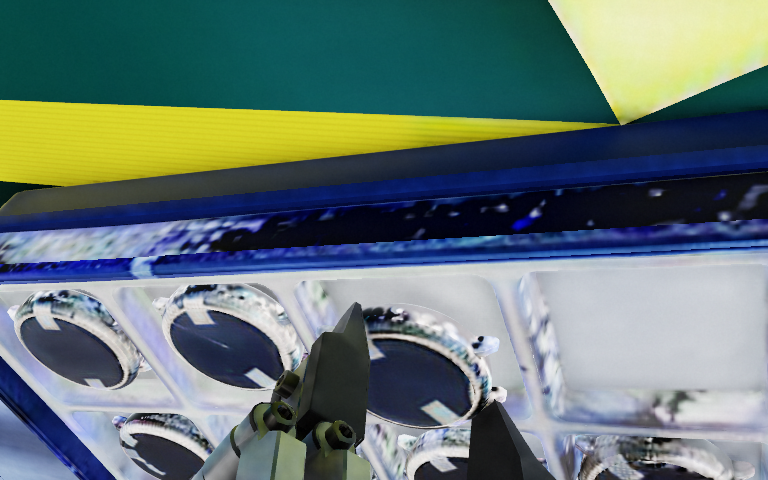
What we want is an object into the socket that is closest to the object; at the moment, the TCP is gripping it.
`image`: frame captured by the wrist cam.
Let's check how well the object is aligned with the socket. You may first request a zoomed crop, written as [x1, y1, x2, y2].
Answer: [150, 10, 620, 480]
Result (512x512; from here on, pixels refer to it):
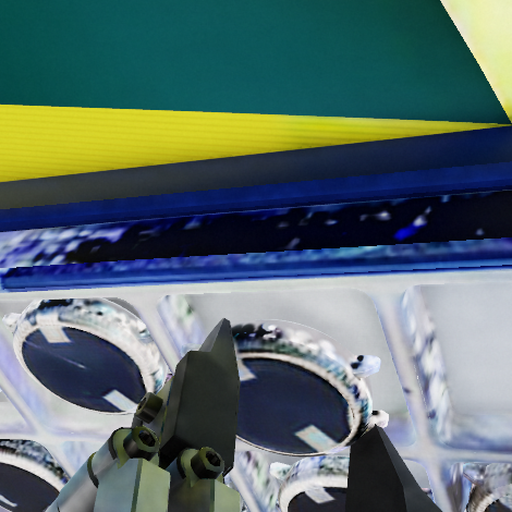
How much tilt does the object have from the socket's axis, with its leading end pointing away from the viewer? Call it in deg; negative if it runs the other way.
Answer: 1
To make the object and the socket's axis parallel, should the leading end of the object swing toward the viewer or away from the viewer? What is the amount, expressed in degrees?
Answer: 1 degree toward
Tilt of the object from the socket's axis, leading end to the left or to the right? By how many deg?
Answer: 1 degree left
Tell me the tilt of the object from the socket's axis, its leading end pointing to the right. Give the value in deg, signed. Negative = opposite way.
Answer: -1
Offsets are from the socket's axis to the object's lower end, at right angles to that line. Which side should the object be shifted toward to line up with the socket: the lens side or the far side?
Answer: the far side
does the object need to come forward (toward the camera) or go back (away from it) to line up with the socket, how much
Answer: back, 2.3 mm
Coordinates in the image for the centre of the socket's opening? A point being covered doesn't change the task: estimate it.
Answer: (289, 374)
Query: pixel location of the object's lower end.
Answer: (288, 371)
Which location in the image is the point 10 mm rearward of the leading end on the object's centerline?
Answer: (279, 402)
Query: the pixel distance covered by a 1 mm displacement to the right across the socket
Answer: 3.9
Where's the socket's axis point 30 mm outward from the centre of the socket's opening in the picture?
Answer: (259, 474)
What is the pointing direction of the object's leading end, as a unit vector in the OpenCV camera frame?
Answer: [0.25, -0.67, 0.70]
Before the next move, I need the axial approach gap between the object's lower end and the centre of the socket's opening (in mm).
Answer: 0.8
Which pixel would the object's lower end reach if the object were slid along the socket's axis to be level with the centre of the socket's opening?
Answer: (289, 368)
